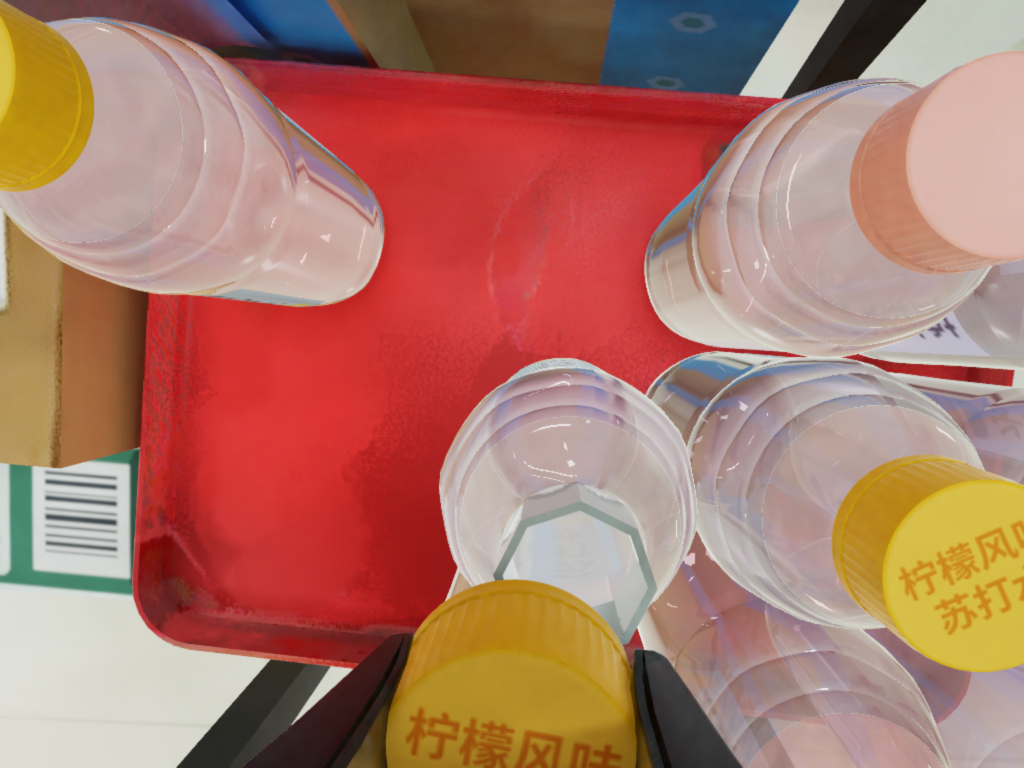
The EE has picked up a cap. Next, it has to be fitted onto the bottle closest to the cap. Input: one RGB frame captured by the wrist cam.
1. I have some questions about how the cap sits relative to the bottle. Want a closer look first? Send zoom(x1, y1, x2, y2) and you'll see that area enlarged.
zoom(300, 328, 740, 768)
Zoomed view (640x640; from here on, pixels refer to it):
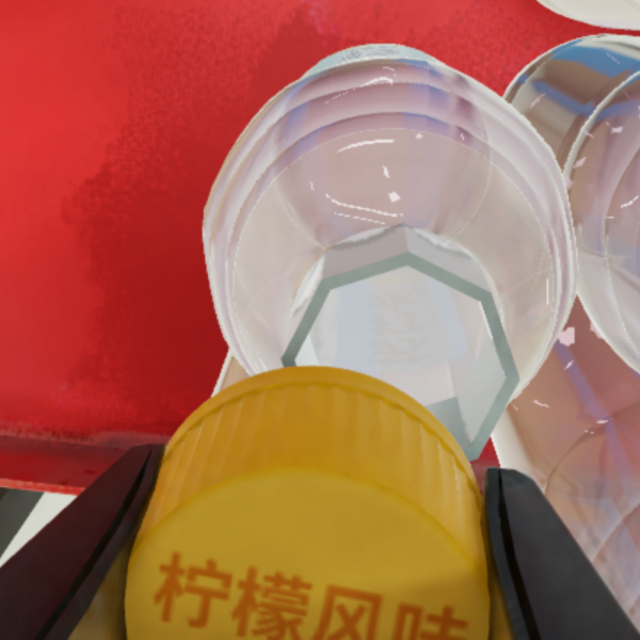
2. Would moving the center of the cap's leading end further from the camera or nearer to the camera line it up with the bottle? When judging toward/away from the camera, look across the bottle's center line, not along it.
nearer
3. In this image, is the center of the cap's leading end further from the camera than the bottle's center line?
yes
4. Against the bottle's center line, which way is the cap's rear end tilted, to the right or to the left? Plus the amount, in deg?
0 deg
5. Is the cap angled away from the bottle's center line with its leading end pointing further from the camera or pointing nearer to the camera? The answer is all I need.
nearer
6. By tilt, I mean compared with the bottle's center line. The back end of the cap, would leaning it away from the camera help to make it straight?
No
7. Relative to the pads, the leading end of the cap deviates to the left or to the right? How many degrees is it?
1 deg left
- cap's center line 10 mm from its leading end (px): [308, 591]
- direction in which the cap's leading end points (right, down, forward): [0.06, -0.10, 0.99]
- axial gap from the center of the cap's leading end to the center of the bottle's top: 18 mm
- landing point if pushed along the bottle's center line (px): [322, 447]
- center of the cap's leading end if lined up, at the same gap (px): [406, 437]
